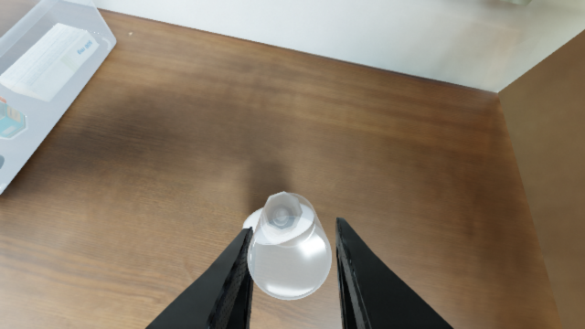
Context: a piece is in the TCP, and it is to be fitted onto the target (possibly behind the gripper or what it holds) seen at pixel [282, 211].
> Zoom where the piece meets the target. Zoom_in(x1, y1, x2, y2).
zoom_in(200, 130, 380, 310)
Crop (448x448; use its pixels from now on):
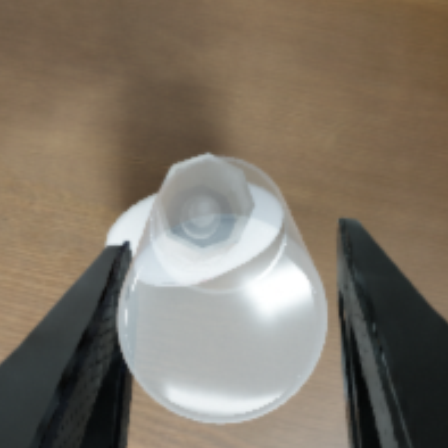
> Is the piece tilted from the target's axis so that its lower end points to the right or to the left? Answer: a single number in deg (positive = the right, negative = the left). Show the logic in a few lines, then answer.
Lower end at [219, 225]
30 mm back along its center line: [221, 277]
If it were straight, that would be at [233, 202]
The difference has a component of 10.6 px to the left
At about 5.77 px/mm, that's 10.6 / 5.77 = 1.8 mm
Its top leans asin(1.8 / 30) = 3° that way, so its lower end points to the right
So: 3
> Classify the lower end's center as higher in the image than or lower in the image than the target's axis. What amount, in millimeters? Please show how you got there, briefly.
Lower end at [219, 225], target at [205, 202]
Gap along the axis ≈ 15.6 mm
Pushed straight on, it lands at [214, 233]
Its miss has a component of 31.5 px toward the bottom of the picture
Scale that way ≈ 3.97 px/mm
Offset = 31.5 / 3.97 = 7.9 mm
So: 7.9 mm lower
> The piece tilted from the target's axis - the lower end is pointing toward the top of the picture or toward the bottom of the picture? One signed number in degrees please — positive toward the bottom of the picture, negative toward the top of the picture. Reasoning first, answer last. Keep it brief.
Lower end at [219, 225]
30 mm back along its center line: [221, 277]
If it were straight, that would be at [233, 202]
The difference has a component of 73.2 px toward the bottom of the picture
At about 6.0 px/mm, that's 73.2 / 6.0 = 12.2 mm
Its top leans asin(12.2 / 30) = 24° that way, so its lower end points toward the top of the picture
So: -24
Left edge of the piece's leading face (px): [149, 223]
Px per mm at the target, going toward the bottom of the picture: 3.9
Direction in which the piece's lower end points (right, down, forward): [-0.03, -0.03, 1.00]
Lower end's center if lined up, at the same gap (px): [209, 190]
